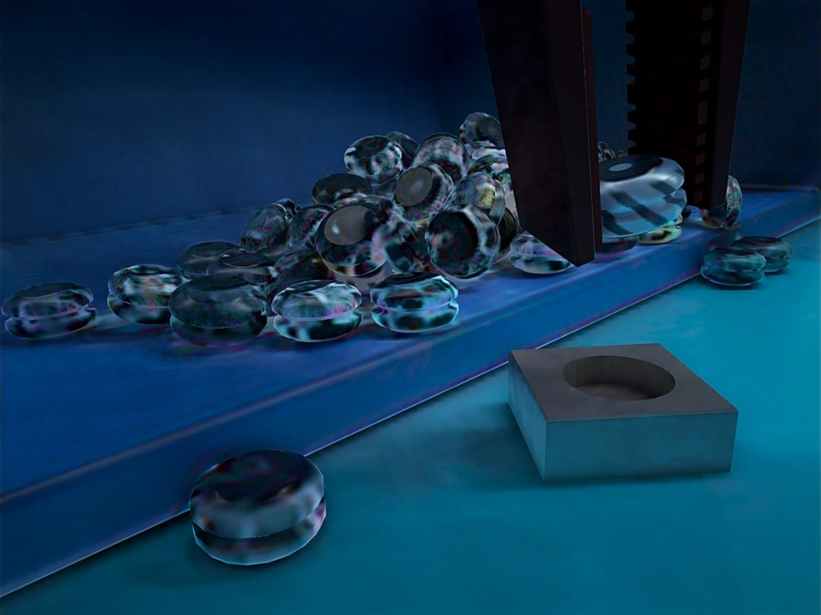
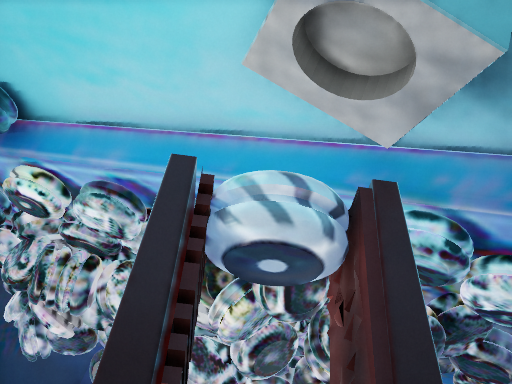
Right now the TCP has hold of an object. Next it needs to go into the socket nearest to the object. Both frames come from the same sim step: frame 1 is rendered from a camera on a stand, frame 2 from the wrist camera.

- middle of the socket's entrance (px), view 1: (616, 376)
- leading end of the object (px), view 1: (628, 223)
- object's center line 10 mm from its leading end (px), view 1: (621, 176)
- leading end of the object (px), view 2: (278, 198)
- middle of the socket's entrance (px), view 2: (352, 54)
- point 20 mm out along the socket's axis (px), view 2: (319, 135)
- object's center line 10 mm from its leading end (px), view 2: (273, 254)
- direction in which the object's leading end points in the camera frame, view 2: [0.09, -0.84, 0.53]
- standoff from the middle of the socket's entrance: 32.3 mm
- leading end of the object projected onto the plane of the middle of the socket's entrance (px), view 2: (334, 62)
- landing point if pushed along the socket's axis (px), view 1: (617, 368)
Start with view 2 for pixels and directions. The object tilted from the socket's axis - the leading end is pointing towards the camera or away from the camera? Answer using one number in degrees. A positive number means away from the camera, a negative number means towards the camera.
2.8
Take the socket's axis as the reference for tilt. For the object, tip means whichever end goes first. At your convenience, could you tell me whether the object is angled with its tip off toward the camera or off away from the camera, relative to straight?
Away
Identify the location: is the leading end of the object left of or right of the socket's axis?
left
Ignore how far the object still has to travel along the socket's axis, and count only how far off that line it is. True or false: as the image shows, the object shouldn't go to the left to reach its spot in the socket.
True
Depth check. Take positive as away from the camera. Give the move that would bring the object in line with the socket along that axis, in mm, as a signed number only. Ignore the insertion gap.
-3.5
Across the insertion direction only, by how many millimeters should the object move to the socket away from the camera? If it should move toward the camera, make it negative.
-3.5 mm
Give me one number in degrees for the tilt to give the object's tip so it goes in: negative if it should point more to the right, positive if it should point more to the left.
-15.2°
